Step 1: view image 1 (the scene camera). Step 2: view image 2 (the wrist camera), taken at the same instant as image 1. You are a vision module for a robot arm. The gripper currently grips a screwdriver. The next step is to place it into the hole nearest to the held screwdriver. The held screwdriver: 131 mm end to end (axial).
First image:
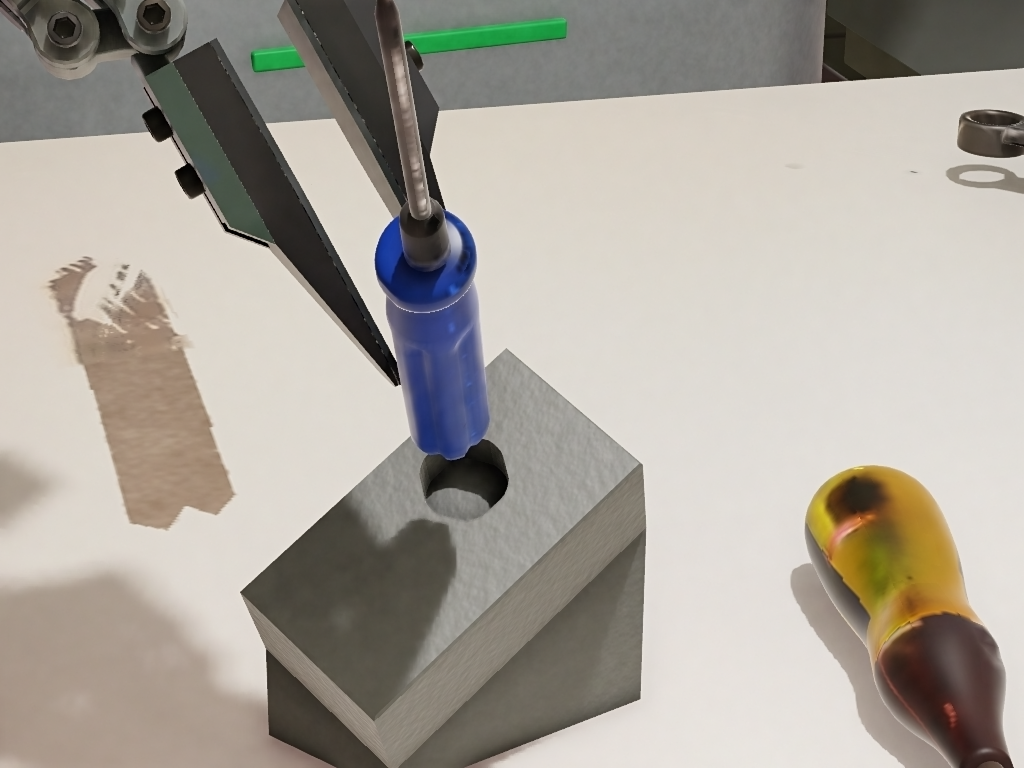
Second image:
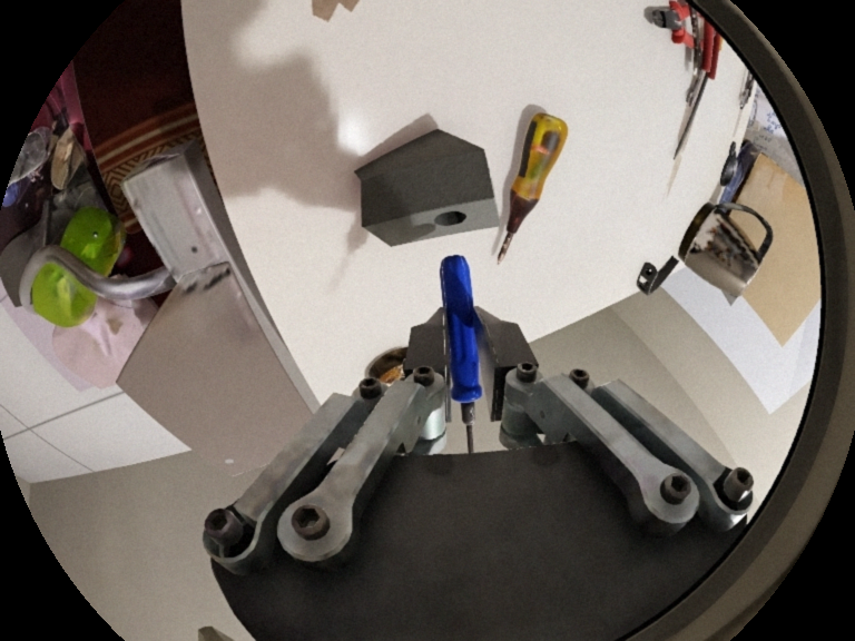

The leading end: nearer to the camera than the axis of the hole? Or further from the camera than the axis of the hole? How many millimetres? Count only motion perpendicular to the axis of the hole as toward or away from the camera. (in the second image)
Further, 0.3 mm
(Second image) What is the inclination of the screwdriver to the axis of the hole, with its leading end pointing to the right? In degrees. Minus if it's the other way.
0
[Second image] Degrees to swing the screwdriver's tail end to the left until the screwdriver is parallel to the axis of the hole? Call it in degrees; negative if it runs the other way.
0
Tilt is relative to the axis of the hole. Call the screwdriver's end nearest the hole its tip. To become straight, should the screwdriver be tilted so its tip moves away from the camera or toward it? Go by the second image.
It should be tilted so its tip moves away from the camera.
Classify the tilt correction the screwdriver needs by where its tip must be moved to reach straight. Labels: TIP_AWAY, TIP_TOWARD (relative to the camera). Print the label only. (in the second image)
TIP_AWAY
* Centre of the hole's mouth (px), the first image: [463, 476]
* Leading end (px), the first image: [450, 431]
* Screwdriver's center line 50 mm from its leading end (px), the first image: [430, 299]
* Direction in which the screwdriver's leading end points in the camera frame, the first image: [0.04, 0.41, 0.91]
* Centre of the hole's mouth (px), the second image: [450, 218]
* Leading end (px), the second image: [453, 256]
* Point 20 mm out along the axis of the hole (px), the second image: [454, 257]
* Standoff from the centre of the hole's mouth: 19.6 mm
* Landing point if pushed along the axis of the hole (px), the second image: [448, 219]
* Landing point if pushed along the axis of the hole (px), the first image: [460, 480]
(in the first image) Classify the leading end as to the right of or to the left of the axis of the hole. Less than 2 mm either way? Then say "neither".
neither
